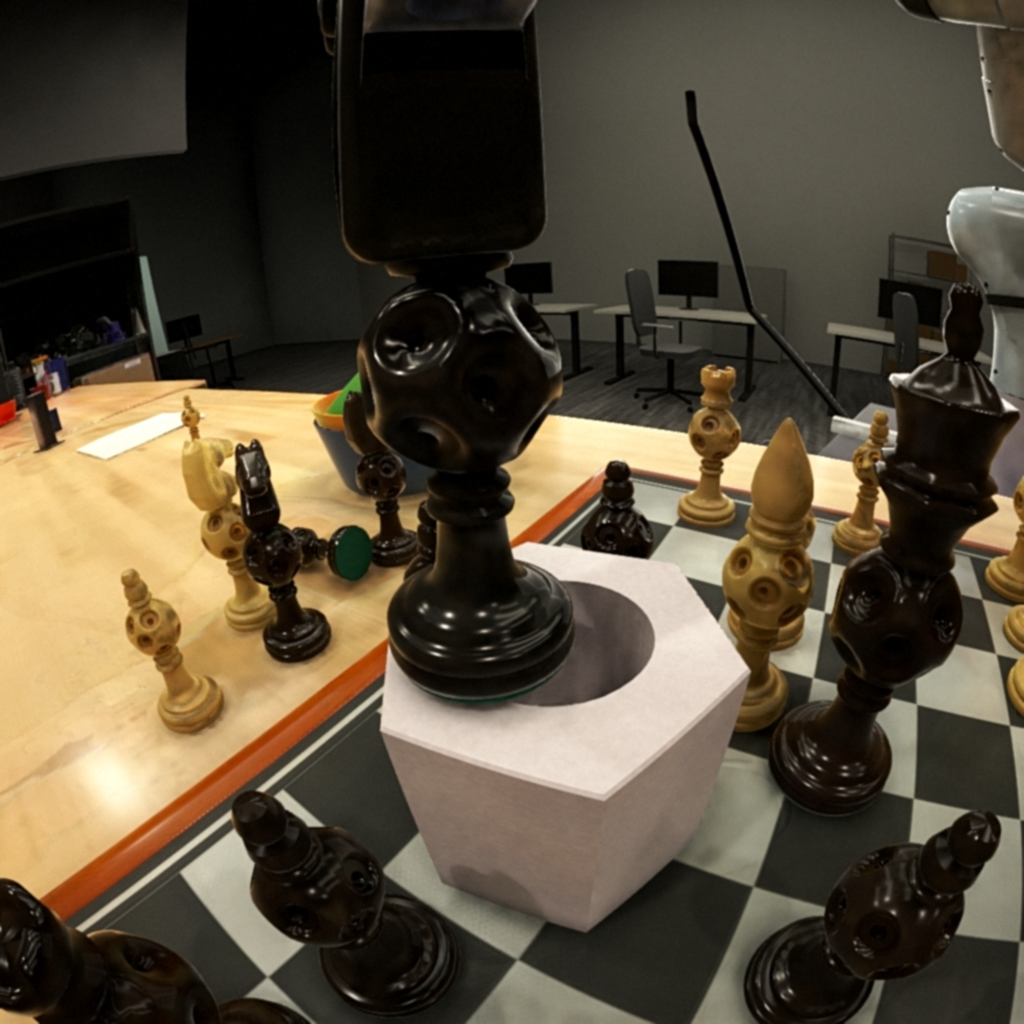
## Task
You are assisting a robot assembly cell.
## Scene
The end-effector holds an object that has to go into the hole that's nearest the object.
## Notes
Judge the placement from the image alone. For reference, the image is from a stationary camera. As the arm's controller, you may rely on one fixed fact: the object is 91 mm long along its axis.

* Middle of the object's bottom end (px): (483, 638)
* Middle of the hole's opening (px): (555, 635)
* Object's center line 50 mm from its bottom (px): (456, 340)
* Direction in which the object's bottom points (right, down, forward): [0.05, 0.89, 0.45]
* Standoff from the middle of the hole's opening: 2.5 mm
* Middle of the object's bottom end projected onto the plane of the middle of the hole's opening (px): (485, 648)
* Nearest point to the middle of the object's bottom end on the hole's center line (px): (555, 624)

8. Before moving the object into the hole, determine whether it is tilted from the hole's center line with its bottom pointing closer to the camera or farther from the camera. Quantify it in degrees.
Farther, 1 degree

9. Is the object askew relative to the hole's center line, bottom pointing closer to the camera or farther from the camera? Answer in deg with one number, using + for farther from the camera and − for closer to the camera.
1

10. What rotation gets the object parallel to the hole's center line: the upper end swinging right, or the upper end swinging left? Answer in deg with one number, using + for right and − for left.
-1

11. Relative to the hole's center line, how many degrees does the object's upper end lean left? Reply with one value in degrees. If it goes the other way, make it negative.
-1

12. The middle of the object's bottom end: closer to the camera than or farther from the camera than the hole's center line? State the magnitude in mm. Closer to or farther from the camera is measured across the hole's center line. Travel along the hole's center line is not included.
Closer, 2.4 mm
